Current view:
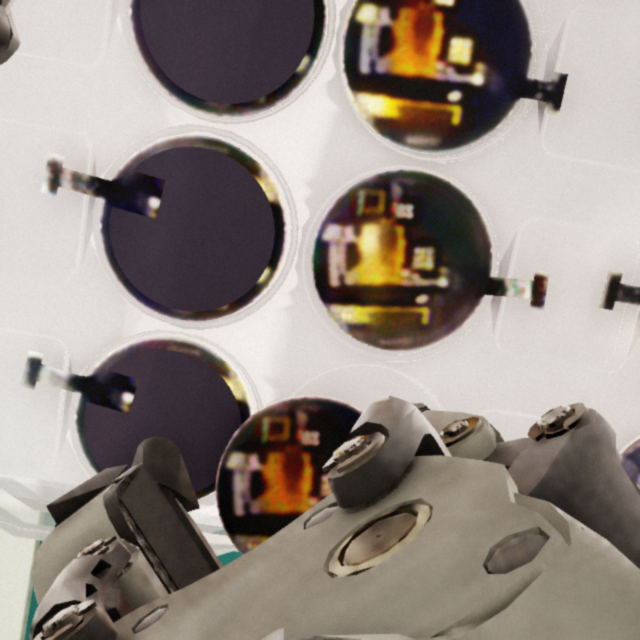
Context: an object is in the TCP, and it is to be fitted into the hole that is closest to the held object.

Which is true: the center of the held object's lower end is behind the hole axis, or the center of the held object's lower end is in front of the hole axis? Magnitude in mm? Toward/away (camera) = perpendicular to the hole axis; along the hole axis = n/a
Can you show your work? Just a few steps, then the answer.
Leading end at [309, 487], hole at [361, 454]
Gap along the axis ≈ 13.1 mm
Pushed straight in, it lands at [308, 466]
Its miss has a component of 3.2 px away from the viewer
Scale that way ≈ 3.57 px/mm
Offset = 3.2 / 3.57 = 0.9 mm
Answer: 0.9 mm behind
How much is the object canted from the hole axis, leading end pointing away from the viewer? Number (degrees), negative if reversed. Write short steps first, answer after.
If it were straight, the object would be seen about 24° from end-on
It's seen about 16° from end-on
Its back end leans 24 - 16 = 8° toward the viewer, so its leading end points away from the viewer
Answer: 8
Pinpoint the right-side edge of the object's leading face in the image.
[401, 472]
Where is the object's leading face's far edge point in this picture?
[323, 577]
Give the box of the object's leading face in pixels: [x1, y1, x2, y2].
[216, 395, 402, 578]
